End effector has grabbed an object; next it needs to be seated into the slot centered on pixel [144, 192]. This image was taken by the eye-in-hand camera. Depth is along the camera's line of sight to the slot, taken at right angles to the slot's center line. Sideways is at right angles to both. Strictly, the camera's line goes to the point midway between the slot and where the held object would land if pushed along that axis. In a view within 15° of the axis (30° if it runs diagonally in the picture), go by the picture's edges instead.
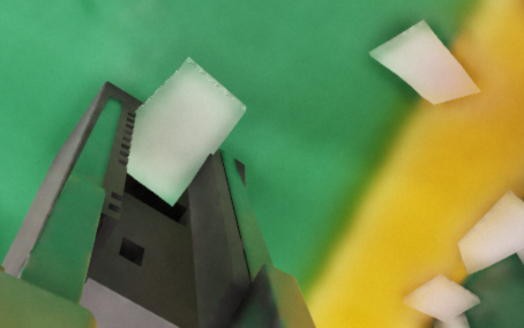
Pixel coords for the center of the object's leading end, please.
(137, 176)

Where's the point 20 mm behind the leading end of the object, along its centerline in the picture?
(183, 125)

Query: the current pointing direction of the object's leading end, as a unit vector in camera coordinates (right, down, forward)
[-0.57, 0.71, 0.42]

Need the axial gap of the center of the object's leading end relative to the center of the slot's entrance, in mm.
9

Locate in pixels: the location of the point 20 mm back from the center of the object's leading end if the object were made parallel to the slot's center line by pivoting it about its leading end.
(180, 120)

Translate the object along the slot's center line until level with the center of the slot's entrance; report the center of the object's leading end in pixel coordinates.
(118, 201)

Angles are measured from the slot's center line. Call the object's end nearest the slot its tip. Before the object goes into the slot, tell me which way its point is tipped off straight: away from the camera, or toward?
Away

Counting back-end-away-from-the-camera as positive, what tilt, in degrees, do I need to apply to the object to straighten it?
3 degrees

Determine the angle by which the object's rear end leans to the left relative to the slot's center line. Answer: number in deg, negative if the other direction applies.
-3

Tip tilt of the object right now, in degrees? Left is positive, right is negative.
+3°

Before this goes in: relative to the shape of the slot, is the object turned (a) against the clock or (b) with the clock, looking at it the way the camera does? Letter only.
b

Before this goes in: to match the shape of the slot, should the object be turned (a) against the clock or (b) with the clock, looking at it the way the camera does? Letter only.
a

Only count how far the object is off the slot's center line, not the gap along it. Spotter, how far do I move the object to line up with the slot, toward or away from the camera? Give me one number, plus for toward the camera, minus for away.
-10 mm

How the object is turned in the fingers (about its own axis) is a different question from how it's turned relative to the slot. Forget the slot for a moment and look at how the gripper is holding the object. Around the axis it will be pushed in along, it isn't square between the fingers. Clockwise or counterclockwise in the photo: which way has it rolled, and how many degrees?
clockwise, 8 degrees

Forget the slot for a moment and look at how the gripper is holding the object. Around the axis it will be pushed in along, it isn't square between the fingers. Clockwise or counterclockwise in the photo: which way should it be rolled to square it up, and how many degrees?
counterclockwise, 8 degrees

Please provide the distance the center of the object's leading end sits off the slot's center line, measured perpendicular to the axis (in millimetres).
11
